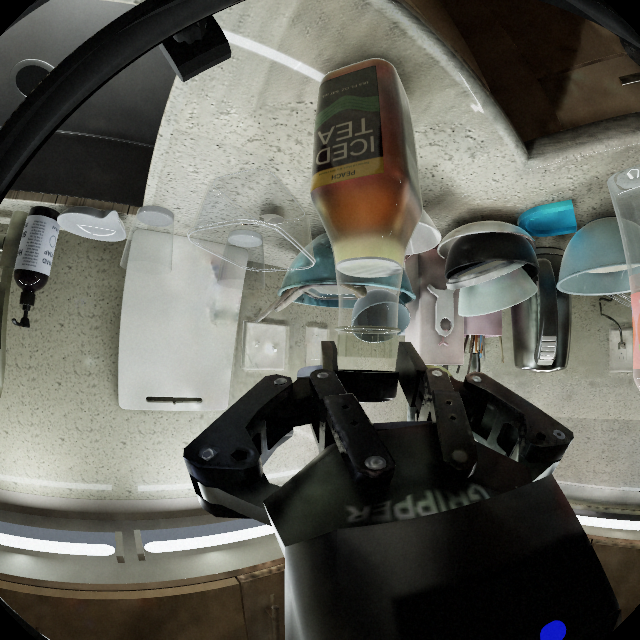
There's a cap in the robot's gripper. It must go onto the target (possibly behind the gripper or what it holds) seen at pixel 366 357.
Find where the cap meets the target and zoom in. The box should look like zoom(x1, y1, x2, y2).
zoom(320, 330, 430, 440)
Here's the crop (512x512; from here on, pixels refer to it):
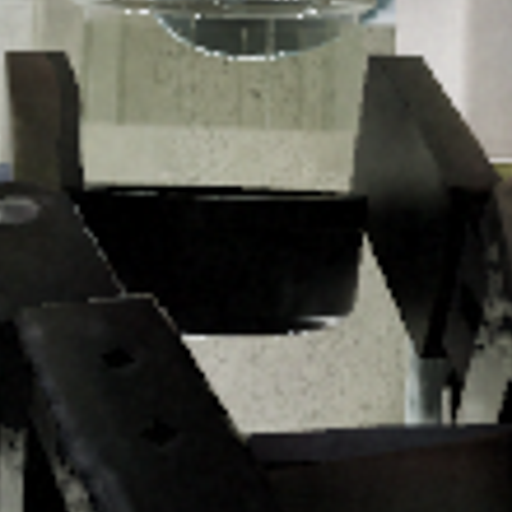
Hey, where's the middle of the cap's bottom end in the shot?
(210, 190)
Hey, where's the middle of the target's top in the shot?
(215, 127)
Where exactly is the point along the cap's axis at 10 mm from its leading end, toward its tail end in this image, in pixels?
(206, 269)
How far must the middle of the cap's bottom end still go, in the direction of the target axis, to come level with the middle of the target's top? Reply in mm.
7.8 mm
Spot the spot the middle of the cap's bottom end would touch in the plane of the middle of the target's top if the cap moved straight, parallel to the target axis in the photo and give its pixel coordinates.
(213, 127)
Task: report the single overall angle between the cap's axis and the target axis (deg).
2
